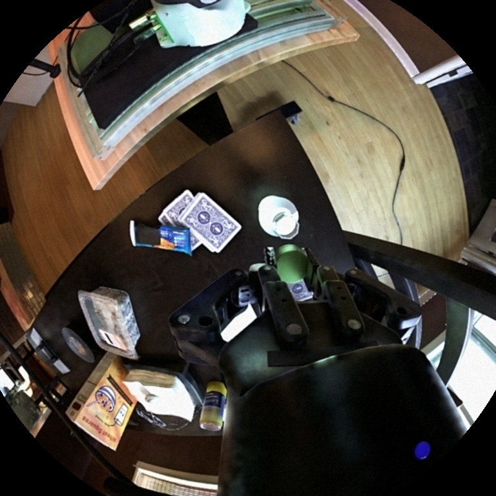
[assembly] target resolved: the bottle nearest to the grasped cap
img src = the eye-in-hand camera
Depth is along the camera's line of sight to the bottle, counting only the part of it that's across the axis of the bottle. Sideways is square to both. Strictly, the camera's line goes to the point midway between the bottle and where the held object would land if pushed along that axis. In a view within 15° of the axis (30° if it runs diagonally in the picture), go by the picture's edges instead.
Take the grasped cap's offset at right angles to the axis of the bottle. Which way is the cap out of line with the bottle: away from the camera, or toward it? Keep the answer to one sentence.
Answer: It is out of line away from the camera.
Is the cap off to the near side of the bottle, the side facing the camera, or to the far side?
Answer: far
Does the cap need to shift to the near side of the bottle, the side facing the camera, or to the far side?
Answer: near
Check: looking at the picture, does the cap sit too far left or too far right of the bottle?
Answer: Too far left
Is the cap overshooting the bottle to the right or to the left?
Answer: left
